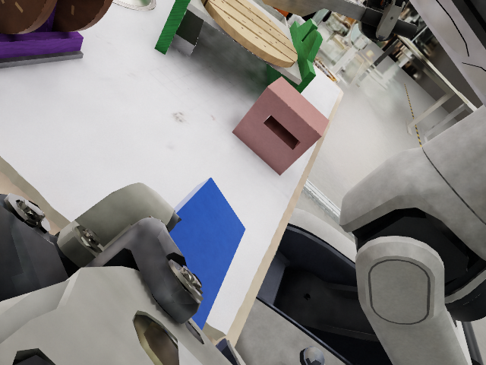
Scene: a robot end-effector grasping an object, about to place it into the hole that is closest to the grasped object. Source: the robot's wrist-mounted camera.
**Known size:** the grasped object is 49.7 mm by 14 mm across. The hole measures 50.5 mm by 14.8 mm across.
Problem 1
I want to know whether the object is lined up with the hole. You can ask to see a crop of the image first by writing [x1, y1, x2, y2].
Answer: [100, 110, 340, 350]
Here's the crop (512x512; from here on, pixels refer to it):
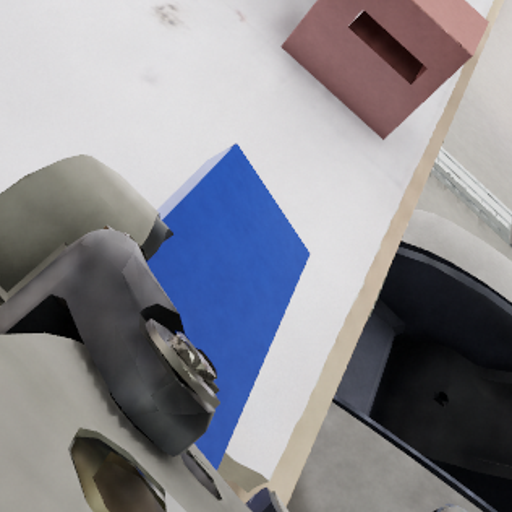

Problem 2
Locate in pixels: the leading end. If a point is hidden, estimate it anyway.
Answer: [259, 207]

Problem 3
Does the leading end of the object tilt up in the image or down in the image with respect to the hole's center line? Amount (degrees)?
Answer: Down, 10°

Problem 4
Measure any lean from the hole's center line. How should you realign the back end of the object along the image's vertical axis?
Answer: Tilt it down

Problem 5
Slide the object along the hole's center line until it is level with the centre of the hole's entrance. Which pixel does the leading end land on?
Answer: [387, 46]

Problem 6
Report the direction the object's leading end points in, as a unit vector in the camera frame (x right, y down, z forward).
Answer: [0.22, -0.34, 0.92]

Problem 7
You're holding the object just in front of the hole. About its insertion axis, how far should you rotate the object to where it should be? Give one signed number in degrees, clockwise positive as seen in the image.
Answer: -17°

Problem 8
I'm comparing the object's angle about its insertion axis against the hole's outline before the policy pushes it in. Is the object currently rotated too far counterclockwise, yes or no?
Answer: No.

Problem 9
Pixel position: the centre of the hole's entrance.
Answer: [387, 47]

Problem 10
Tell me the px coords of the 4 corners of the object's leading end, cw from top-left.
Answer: [207, 159], [237, 142], [311, 253], [280, 268]

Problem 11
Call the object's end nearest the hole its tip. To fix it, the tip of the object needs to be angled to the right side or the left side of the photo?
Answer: It needs to be angled to the right side.

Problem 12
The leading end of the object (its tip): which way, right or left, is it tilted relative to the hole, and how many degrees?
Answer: Left, 9°

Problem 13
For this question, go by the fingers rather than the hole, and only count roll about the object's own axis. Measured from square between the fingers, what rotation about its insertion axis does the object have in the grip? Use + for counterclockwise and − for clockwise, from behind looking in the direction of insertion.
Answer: -9°

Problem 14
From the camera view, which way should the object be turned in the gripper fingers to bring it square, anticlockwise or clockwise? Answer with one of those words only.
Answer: anticlockwise

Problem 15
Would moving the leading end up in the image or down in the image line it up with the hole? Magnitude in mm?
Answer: Down, 0.4 mm

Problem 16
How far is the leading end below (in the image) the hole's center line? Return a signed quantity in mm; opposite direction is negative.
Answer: -0.4

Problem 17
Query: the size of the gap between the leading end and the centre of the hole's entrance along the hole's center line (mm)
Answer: 172.4 mm

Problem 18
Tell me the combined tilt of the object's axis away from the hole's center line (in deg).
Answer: 14°
